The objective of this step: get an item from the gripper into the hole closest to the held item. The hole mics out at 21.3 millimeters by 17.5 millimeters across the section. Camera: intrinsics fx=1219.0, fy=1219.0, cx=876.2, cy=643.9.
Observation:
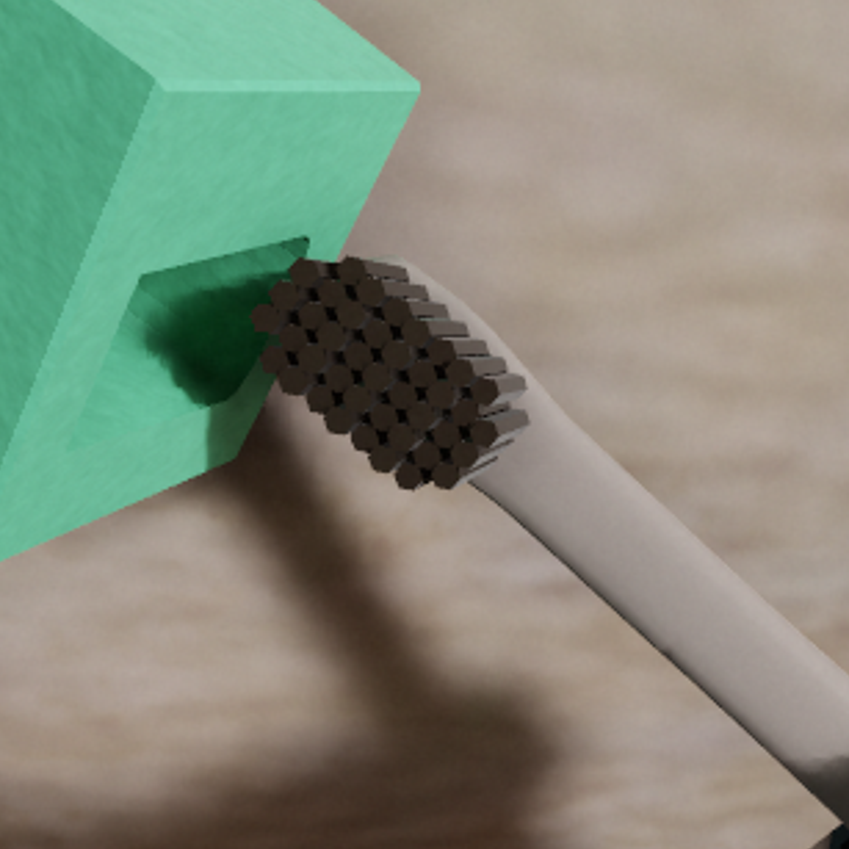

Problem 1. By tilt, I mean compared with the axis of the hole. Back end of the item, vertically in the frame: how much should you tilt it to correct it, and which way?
5°, up
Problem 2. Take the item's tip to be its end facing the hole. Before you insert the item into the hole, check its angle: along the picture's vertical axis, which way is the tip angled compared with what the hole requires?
Up
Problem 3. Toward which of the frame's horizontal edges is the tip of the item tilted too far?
Toward the top edge
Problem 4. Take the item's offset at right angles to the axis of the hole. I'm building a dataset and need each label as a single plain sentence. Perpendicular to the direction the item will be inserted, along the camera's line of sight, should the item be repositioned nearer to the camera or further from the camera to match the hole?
It should be repositioned nearer to the camera.
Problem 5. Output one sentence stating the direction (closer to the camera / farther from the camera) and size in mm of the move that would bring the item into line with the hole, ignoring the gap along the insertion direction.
Move it 5 mm closer to the camera.
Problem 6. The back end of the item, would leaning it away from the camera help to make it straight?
No
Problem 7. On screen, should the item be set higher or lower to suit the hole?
lower
